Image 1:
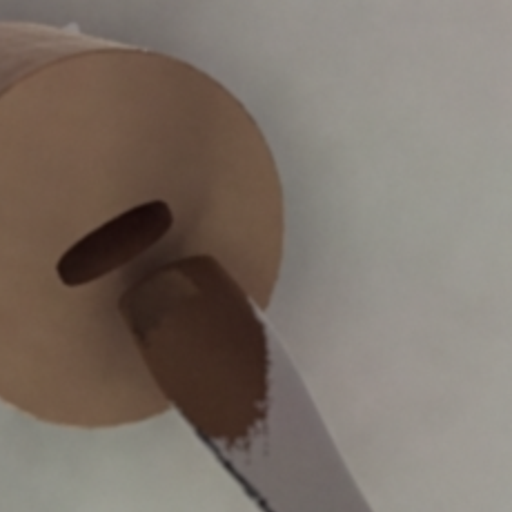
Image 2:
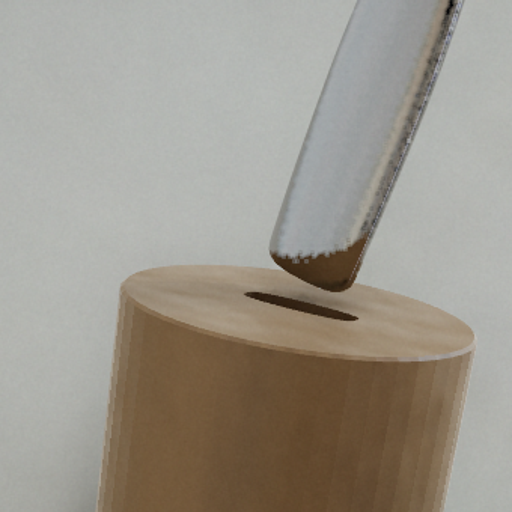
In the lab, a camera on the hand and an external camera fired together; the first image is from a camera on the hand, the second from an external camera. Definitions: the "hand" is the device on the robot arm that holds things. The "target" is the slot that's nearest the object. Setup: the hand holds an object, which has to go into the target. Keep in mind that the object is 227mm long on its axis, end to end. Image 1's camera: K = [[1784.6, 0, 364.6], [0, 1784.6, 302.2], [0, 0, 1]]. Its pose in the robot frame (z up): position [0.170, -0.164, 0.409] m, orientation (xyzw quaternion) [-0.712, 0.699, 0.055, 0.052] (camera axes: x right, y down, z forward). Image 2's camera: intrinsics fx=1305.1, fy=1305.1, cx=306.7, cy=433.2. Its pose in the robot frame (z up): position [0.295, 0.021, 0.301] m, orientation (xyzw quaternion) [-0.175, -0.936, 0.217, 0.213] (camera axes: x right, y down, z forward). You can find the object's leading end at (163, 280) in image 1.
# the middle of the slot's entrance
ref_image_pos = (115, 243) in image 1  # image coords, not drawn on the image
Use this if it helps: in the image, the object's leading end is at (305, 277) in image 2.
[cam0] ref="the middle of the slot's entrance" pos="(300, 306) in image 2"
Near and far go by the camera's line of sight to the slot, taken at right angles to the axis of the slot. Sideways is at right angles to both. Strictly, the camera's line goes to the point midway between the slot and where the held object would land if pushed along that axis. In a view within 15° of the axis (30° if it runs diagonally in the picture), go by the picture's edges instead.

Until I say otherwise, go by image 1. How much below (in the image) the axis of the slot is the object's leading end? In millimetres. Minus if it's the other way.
+2.0

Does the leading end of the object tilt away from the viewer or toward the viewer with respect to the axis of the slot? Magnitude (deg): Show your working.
Leading end at (163, 280)
50 mm back along its center line: (235, 383)
If it were straight, that would be at (305, 351)
The difference has a component of 43.6 px toward the viewer
At about 5.88 px/mm, that's 43.6 / 5.88 = 7.4 mm
Its tail end leans asin(7.4 / 50) = 9° that way, so its leading end points away from the viewer
Answer: 9° away

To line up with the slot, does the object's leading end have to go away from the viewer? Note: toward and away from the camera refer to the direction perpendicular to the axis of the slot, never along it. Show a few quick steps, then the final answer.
Image 1: leading end at (163, 280), slot at (115, 243)
Image 2: leading end at (305, 277), slot at (300, 306)
Let g be the gap along the axis, d the offset away from image 1's camera, and s the offset downward in image 1
s ≈ 2.0 mm
In image 1 it looks 10.0 mm out along the axis: 0.43 g + 0.9 d - 0.01 s = 10.0
In image 2 it looks 5.4 mm out along the axis: 0.98 g + 0.21 d + 0.04 s = 5.4
Solving: g = 3.4 mm, d = 9.5 mm
Answer: no

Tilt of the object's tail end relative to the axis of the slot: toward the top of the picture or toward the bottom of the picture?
down
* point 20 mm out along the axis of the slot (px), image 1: (164, 267)
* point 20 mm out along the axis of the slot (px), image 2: (317, 196)
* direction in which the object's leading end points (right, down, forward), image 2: [-0.34, 0.85, 0.40]
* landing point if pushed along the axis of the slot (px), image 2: (302, 295)
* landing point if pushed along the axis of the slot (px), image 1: (155, 276)

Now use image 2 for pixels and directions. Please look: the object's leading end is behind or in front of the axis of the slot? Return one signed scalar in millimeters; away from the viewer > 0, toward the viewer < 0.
+9.6
